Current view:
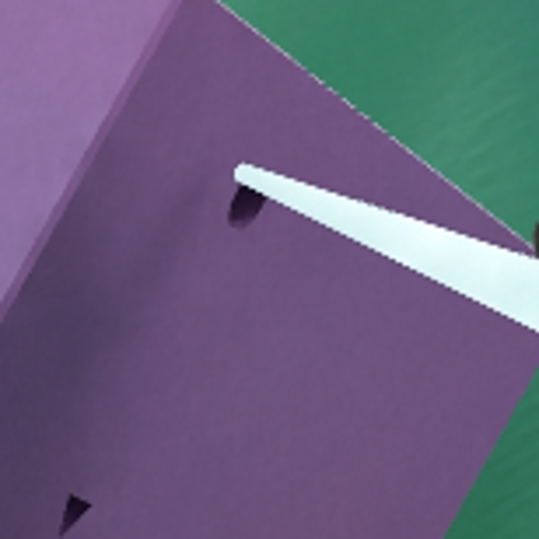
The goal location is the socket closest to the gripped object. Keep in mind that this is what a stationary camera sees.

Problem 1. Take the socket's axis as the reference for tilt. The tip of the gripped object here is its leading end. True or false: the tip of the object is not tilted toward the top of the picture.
True
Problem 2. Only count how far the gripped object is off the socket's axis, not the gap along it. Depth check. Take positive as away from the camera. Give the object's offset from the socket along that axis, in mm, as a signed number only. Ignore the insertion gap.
-9.3
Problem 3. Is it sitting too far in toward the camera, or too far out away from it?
Too far in toward the camera
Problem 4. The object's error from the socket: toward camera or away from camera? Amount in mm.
Toward camera, 9.3 mm.
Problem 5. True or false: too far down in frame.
False
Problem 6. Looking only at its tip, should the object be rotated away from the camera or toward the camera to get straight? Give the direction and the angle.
Toward the camera, 9°
